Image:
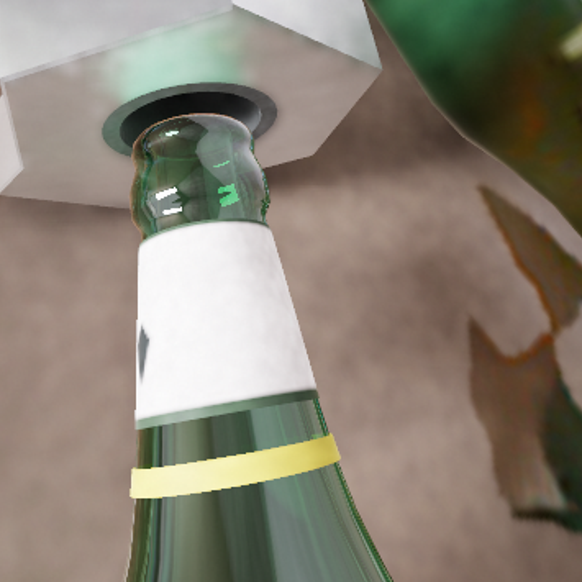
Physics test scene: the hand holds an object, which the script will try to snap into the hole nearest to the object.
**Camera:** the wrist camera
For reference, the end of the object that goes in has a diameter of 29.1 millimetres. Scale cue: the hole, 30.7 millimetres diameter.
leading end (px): (192, 139)
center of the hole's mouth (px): (191, 126)
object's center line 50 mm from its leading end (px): (224, 379)
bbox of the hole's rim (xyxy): [119, 91, 261, 155]
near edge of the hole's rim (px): (186, 93)
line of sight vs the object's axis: 64.7°
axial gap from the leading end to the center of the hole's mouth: 1.8 mm
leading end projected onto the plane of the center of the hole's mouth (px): (191, 132)
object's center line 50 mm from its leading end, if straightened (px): (227, 379)
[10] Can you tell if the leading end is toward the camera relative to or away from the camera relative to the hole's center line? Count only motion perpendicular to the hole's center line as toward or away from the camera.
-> away
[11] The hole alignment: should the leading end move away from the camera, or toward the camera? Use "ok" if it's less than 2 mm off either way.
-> toward
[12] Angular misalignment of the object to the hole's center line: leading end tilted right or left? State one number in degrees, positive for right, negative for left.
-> 0.6
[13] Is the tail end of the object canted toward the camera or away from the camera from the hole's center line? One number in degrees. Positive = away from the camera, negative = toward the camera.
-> -1.1
